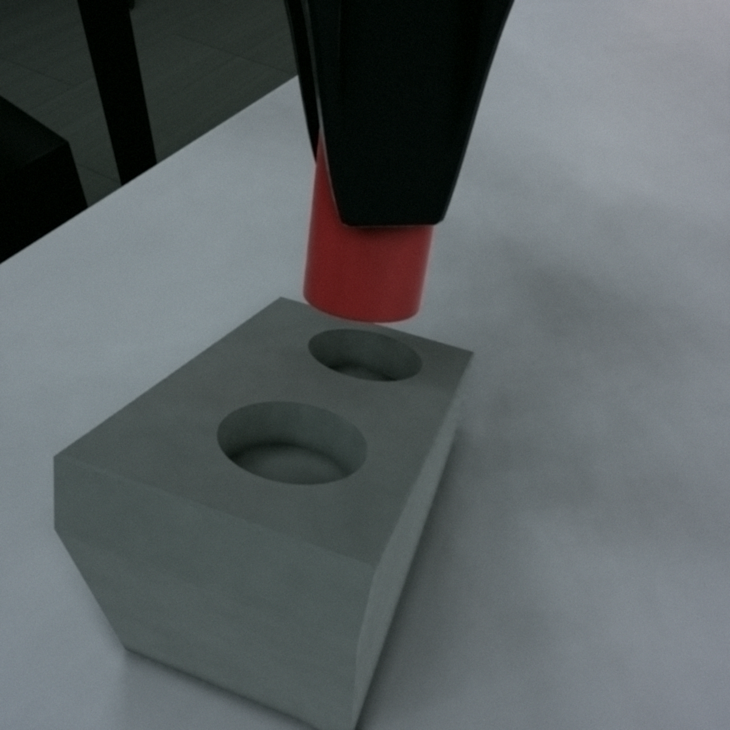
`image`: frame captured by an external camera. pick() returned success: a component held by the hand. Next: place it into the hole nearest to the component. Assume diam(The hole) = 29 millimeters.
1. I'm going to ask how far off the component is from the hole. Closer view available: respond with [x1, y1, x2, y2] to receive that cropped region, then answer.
[240, 180, 540, 480]
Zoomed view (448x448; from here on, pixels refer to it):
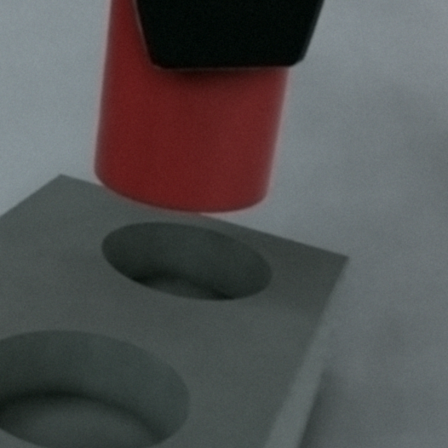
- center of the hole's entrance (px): (187, 258)
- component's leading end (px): (181, 181)
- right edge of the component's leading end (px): (268, 194)
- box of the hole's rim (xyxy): [101, 222, 272, 300]
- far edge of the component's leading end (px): (187, 154)
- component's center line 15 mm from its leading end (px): (193, 88)
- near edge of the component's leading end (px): (174, 212)
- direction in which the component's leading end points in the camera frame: [-0.13, 0.90, 0.42]
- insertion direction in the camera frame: [-0.18, 0.89, 0.43]
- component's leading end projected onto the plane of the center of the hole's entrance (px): (165, 263)
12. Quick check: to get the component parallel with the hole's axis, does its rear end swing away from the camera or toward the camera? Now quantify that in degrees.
toward, 1 degree
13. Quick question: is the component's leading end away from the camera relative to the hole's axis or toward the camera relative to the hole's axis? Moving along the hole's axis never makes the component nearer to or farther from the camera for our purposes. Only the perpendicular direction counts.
toward
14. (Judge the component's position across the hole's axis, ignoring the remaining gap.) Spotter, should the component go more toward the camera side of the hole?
No
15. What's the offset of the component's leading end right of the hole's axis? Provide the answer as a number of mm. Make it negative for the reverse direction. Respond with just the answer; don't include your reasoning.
-3.4
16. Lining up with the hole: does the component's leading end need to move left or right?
right
